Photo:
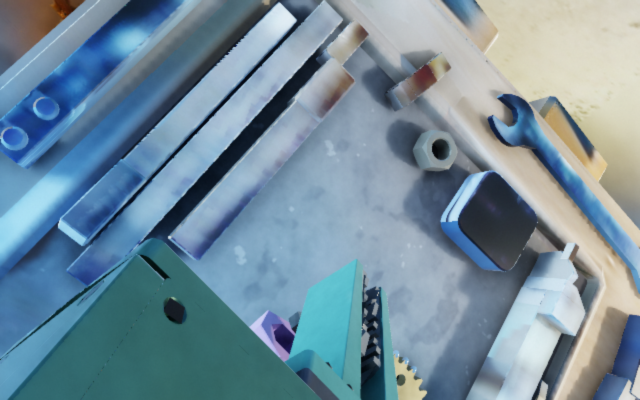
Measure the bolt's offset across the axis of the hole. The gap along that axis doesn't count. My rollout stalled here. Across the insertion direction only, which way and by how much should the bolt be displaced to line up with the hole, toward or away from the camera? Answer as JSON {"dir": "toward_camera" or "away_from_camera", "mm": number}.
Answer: {"dir": "toward_camera", "mm": 3}
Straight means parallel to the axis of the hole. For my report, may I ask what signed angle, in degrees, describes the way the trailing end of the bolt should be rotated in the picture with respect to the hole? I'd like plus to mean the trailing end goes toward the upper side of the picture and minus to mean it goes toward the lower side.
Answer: +4°
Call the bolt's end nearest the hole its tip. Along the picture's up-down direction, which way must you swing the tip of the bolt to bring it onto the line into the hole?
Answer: Downward
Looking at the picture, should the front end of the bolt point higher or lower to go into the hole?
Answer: lower
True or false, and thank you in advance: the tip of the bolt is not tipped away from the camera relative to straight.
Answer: True
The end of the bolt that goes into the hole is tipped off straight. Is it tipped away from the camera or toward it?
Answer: toward
